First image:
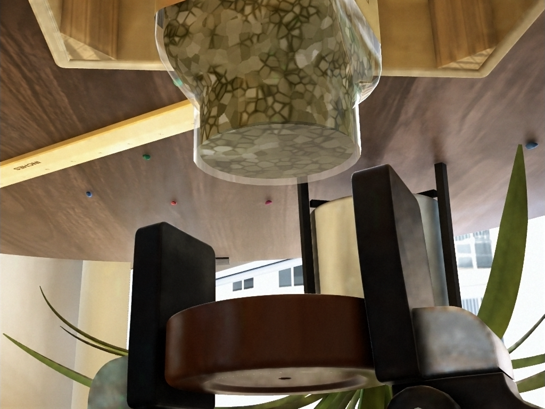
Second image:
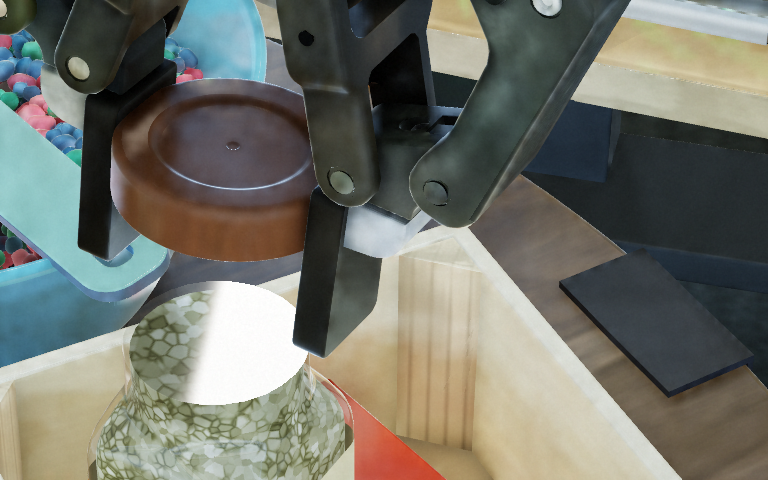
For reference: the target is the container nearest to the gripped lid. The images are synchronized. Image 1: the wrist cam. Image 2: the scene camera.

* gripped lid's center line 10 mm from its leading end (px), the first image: (284, 374)
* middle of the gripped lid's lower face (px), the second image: (229, 192)

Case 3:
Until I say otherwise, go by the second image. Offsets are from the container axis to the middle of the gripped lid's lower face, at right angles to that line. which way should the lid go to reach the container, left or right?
left

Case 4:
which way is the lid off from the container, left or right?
right
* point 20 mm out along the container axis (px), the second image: (213, 262)
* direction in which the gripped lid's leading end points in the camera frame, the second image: [-0.09, 0.80, 0.59]
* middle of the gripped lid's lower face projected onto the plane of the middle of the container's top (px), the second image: (233, 333)
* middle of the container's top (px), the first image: (276, 159)

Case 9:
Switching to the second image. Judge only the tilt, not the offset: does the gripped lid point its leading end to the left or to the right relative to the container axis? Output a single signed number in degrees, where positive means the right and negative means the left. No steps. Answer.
-5

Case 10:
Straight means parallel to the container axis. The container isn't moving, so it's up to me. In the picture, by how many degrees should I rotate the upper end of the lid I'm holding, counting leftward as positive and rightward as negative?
5°
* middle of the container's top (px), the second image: (216, 340)
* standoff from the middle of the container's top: 35.7 mm

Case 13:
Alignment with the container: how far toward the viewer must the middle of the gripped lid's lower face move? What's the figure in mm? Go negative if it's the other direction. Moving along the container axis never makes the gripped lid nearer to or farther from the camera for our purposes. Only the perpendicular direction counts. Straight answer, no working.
1.9
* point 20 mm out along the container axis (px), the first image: (279, 248)
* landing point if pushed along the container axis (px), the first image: (277, 152)

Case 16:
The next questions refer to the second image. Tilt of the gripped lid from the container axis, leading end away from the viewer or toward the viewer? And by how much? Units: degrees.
3° toward

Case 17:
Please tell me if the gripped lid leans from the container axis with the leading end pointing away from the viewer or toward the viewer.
toward
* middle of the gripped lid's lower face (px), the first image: (283, 321)
